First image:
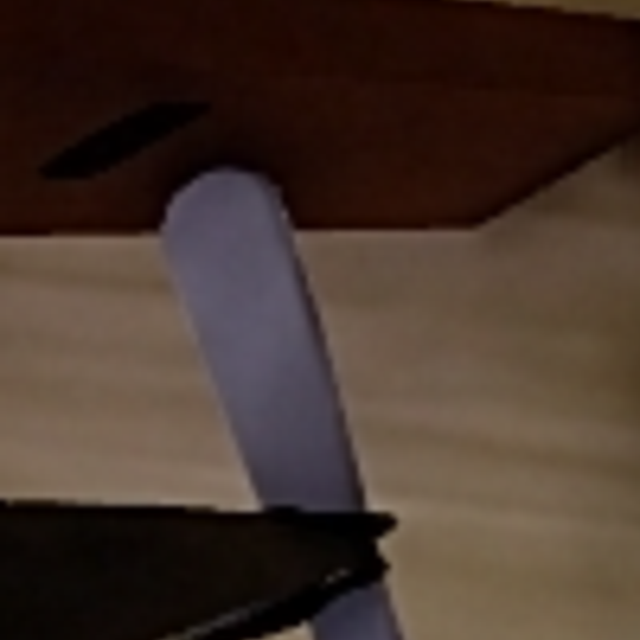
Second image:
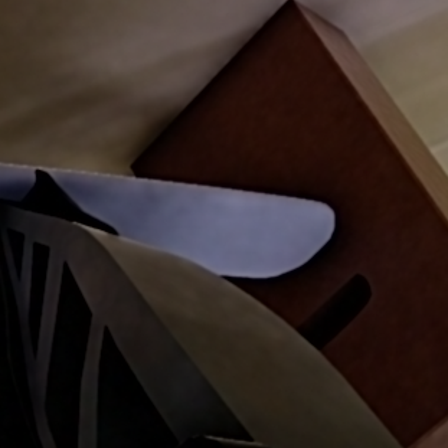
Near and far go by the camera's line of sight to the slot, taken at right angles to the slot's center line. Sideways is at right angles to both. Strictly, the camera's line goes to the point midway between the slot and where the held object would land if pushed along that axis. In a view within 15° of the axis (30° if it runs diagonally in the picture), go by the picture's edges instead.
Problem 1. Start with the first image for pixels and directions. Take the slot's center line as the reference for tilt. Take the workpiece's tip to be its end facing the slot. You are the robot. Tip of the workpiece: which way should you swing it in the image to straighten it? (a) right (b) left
b
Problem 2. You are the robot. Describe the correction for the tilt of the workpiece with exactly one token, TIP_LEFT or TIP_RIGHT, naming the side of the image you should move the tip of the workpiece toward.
TIP_LEFT
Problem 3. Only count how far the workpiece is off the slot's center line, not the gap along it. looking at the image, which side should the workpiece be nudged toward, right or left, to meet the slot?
left
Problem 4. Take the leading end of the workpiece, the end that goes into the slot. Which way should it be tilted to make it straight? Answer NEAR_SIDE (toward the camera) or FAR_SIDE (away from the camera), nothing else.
NEAR_SIDE
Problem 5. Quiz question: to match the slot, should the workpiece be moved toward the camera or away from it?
Toward it
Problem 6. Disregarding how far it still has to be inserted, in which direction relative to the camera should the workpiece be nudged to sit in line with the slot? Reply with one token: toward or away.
toward
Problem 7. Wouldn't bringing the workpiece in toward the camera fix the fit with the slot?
Yes
